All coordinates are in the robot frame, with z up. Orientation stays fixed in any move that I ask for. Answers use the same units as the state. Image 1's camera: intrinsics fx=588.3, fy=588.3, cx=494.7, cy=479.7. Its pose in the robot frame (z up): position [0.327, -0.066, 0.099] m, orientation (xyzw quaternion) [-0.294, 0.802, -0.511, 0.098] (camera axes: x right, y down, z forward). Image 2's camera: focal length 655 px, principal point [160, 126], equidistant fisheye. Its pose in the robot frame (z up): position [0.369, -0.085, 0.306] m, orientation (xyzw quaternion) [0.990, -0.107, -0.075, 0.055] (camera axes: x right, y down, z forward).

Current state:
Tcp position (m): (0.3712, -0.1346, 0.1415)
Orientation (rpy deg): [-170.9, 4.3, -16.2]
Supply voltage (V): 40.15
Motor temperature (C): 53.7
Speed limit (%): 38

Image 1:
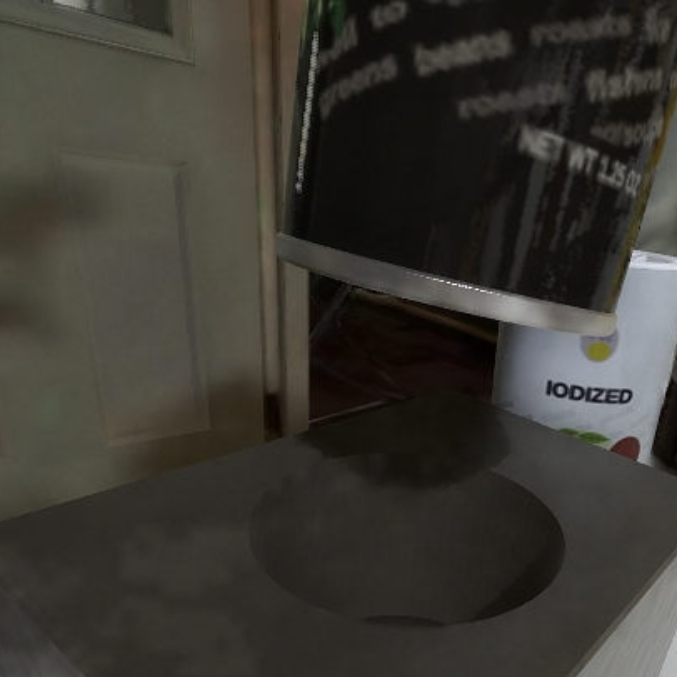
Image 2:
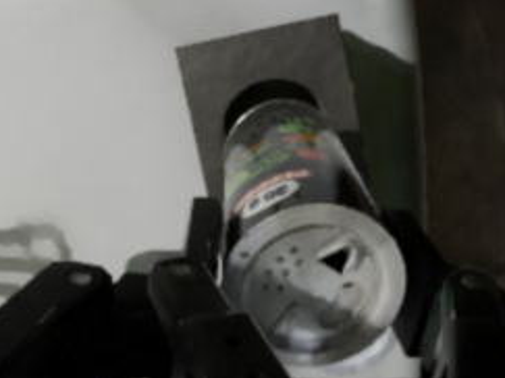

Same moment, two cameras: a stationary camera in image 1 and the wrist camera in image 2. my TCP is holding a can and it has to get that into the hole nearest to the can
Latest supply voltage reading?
40.15 V
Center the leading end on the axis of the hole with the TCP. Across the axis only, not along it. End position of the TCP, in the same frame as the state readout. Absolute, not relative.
(0.3708, -0.1313, 0.1415)
